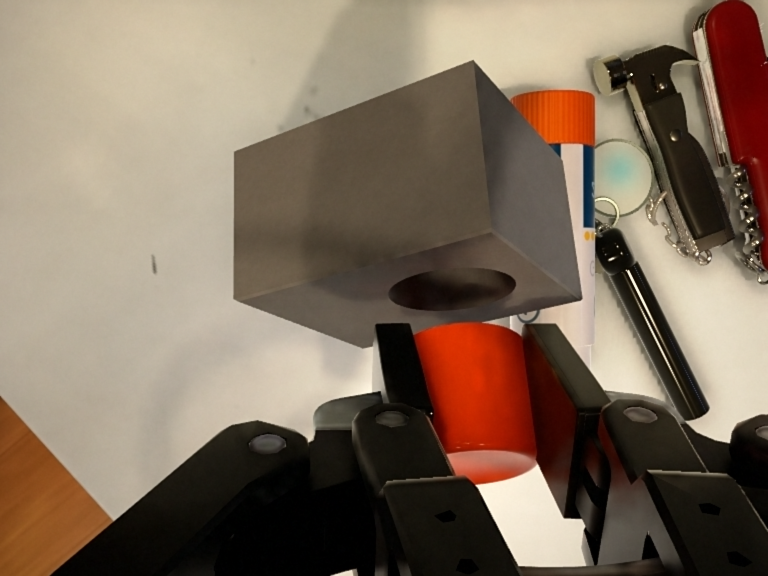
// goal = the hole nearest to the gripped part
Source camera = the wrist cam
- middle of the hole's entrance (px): (451, 290)
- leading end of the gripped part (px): (459, 350)
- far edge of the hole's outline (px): (453, 310)
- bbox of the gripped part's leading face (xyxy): [394, 321, 524, 375]
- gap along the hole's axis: 0.015 m
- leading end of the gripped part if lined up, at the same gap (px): (457, 355)
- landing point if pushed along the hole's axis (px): (453, 283)
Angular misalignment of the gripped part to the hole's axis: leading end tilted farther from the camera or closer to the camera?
farther
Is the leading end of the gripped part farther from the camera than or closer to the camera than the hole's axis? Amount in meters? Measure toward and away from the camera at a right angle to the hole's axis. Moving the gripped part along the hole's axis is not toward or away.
closer, 0.004 m
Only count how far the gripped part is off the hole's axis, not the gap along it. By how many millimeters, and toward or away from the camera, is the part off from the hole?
4 mm toward the camera.
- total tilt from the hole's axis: 9°
